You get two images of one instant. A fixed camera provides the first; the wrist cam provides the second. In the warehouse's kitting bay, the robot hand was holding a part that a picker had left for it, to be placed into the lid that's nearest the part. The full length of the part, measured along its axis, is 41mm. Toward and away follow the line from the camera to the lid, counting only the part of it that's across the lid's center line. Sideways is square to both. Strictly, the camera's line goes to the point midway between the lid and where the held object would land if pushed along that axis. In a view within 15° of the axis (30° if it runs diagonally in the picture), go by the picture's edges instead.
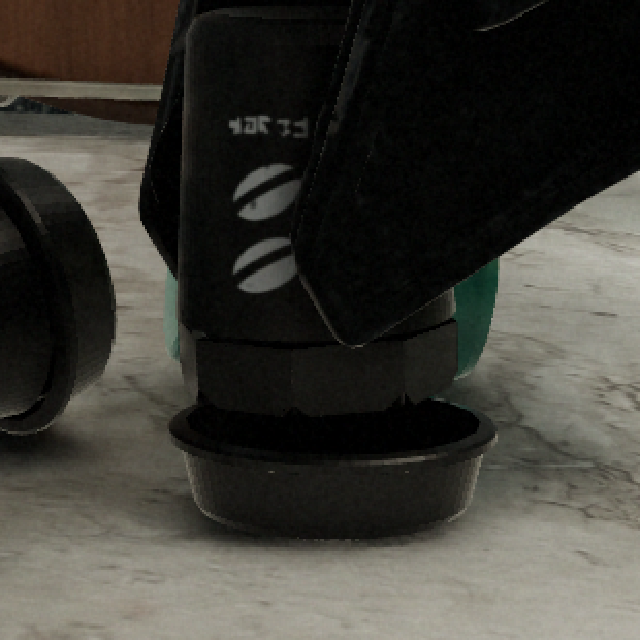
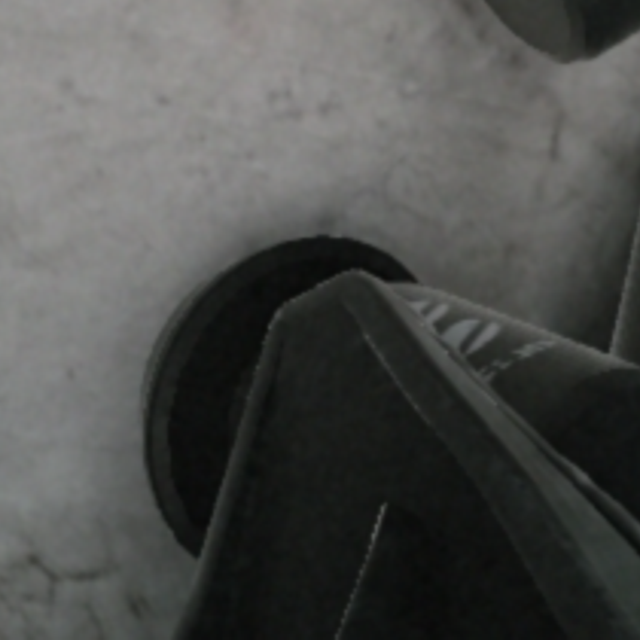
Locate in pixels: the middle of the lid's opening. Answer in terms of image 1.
x=335, y=420
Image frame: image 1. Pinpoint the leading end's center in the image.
x=319, y=382
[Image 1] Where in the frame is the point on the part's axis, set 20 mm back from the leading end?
x=312, y=206
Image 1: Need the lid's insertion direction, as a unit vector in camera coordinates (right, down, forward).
[-0.05, 0.97, 0.23]
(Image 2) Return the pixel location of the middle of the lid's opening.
x=312, y=411
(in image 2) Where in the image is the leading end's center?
x=353, y=425
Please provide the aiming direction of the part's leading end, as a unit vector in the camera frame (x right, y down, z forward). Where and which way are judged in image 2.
[-0.60, 0.00, 0.80]
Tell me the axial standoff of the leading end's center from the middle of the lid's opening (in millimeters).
3.9
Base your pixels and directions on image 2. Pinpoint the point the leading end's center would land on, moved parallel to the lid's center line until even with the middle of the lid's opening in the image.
x=333, y=415
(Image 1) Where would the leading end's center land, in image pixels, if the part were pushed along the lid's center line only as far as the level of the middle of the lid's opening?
x=318, y=415
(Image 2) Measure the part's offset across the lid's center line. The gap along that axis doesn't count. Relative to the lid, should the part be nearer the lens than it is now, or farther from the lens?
Nearer
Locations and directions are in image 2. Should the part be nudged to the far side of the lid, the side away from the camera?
No
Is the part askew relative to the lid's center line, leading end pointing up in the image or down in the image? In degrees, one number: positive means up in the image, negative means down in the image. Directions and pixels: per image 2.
-3.1
